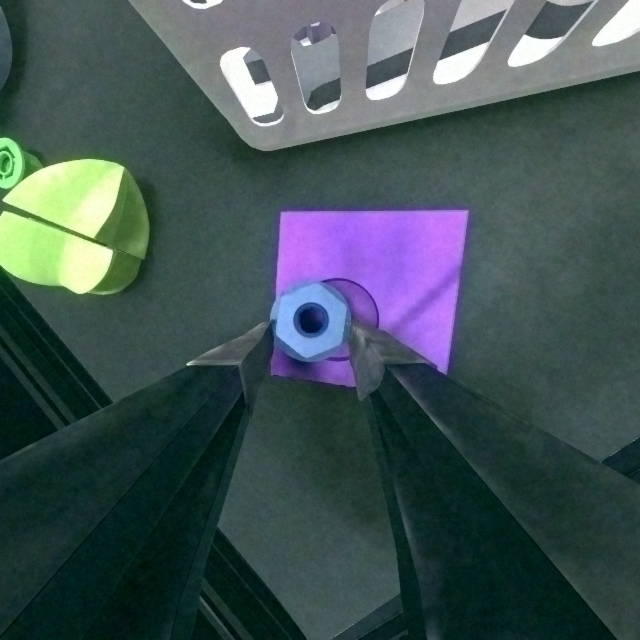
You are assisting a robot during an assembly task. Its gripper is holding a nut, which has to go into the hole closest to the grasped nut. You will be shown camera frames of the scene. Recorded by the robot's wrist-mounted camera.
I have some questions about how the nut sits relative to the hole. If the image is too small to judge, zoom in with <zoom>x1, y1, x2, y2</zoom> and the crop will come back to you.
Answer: <zoom>150, 220, 390, 460</zoom>
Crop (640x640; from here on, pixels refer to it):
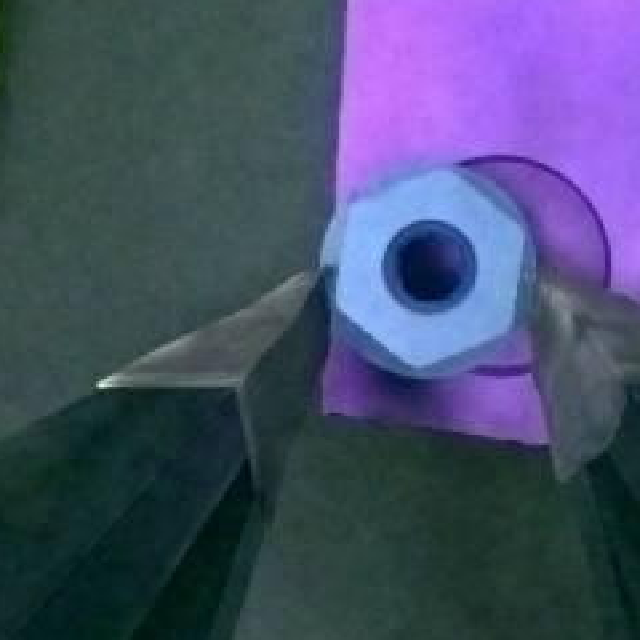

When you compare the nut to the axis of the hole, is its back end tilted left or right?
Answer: Right

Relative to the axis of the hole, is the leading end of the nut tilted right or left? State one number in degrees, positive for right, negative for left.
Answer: -13

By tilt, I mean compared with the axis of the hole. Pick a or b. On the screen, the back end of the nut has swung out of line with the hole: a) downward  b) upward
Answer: b

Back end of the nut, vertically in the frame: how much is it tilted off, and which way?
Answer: 5°, up

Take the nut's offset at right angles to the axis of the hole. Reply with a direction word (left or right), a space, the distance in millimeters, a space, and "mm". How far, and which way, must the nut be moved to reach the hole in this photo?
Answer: right 10 mm

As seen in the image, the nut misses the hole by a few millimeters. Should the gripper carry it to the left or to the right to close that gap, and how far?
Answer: To the right, 10 mm

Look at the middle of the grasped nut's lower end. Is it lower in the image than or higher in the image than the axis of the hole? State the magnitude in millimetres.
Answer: 0 mm
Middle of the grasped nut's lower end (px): (429, 269)
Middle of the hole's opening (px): (495, 267)
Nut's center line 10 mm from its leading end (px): (430, 267)
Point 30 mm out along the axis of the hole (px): (471, 283)
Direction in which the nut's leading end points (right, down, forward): [-0.06, 0.03, 1.00]

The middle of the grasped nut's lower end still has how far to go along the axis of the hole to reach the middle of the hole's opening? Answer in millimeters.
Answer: Hard to tell from nearly end-on: probably 6 to 17 mm. A look from the side would help.
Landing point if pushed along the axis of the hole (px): (441, 265)
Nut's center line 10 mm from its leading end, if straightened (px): (413, 273)
